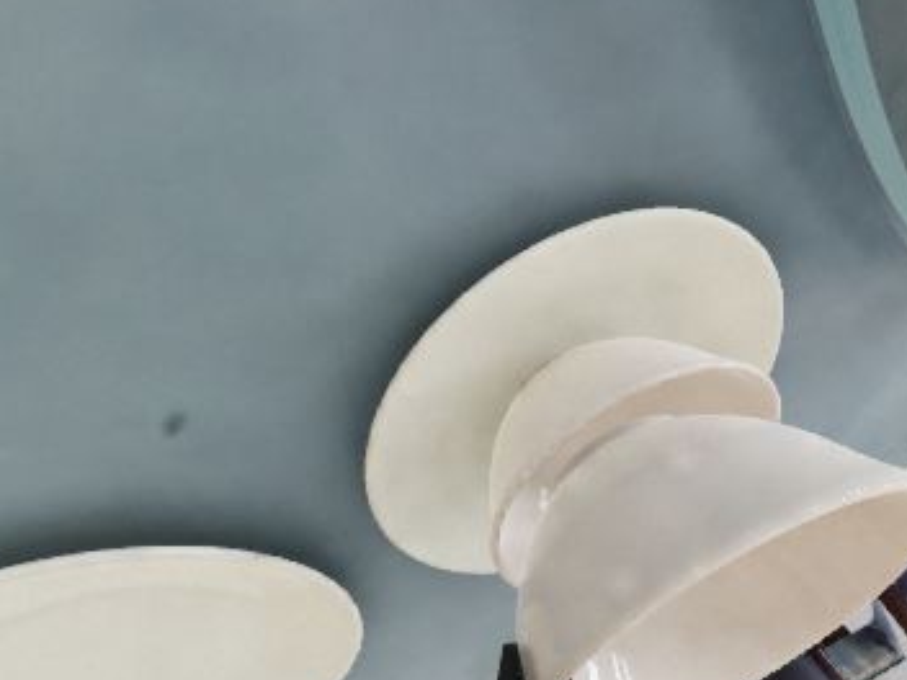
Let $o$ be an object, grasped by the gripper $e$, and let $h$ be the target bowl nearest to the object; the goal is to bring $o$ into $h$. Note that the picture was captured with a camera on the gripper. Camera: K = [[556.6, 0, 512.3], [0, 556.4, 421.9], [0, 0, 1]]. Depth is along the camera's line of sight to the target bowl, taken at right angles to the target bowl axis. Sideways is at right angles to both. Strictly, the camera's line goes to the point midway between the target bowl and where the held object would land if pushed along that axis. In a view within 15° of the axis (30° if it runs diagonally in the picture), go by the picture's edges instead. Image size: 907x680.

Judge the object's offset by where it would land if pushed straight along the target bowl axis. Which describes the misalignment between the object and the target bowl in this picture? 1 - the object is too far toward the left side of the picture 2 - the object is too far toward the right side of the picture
1

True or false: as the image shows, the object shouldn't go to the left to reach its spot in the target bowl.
True

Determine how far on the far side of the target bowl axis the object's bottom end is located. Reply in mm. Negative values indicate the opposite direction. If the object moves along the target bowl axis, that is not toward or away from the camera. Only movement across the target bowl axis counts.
-27.1

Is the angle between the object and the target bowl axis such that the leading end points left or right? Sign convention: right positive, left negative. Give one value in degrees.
1.2

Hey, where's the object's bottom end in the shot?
[621, 478]

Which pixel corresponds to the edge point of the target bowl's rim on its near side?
[588, 422]

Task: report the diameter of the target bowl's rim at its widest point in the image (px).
314 px

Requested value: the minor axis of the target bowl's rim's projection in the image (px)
150 px

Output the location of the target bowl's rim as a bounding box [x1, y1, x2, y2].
[501, 370, 773, 590]

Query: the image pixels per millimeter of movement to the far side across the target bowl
1.4

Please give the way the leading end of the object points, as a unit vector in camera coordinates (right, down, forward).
[-0.38, -0.66, 0.65]

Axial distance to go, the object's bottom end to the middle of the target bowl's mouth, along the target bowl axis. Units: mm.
5.0 mm

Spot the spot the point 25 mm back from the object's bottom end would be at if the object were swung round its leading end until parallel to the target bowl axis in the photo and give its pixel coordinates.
[669, 543]

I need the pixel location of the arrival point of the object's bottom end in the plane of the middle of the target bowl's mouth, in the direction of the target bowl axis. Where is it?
[612, 466]
